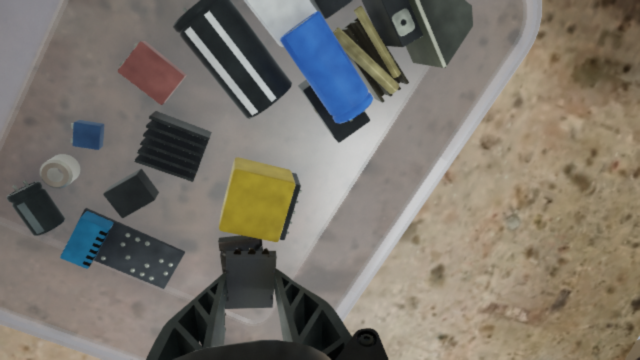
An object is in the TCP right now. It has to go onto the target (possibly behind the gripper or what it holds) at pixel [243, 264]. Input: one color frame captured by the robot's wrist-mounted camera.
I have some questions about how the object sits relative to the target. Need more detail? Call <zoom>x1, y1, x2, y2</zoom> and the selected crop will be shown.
<zoom>160, 170, 330, 340</zoom>
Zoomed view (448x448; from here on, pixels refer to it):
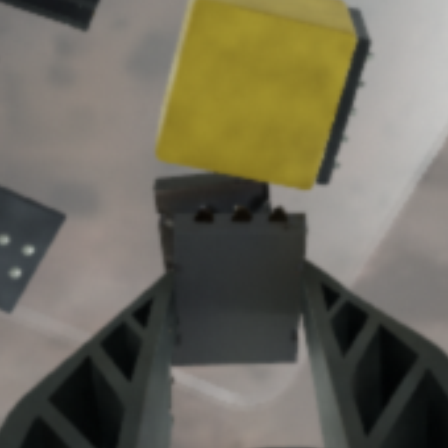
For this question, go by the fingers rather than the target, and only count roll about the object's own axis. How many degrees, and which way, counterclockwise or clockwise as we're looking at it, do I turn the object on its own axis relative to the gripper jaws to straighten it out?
6 degrees counterclockwise
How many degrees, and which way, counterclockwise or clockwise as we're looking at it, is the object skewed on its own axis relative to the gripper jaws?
6 degrees clockwise
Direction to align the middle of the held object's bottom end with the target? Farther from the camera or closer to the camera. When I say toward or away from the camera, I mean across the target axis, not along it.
farther
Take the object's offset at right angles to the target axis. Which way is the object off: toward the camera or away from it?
Toward the camera, 6.9 mm.
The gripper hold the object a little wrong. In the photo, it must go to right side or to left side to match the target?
Left side
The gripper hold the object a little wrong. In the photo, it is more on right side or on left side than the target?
Right side
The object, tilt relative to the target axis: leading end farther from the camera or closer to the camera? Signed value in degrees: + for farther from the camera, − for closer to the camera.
-7
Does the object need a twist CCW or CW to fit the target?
It needs an 8° twist CCW.
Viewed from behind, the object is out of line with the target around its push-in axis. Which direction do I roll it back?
Counterclockwise
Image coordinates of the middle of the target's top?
(218,249)
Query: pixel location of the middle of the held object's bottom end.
(237,280)
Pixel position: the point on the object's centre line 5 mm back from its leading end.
(238,300)
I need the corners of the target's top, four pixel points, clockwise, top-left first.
(152,189), (268,176), (281,305), (170,319)
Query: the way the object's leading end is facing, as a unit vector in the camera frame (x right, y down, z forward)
[-0.16, -0.43, 0.89]
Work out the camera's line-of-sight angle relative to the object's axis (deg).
38
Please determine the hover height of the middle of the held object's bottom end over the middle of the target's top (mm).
22.6
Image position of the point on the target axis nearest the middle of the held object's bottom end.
(217,319)
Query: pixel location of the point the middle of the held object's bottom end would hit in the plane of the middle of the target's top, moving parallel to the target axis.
(236,213)
